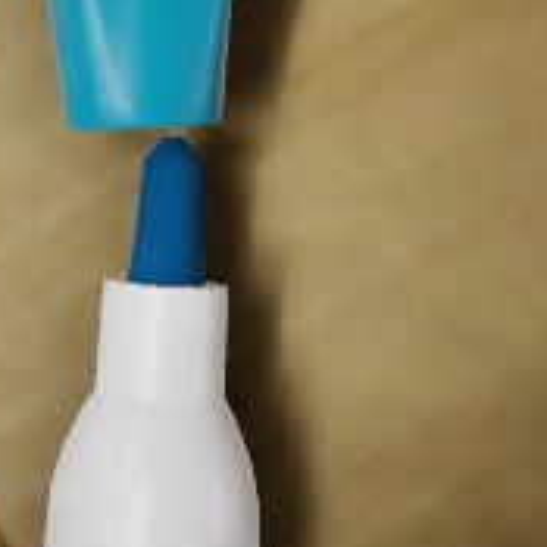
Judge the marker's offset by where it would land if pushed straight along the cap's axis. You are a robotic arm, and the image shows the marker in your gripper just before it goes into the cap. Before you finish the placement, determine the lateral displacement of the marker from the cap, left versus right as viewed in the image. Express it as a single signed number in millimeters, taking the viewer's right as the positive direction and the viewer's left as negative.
+2 mm
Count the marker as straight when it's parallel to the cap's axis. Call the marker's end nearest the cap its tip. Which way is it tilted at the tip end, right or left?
right
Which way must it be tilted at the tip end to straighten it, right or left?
left
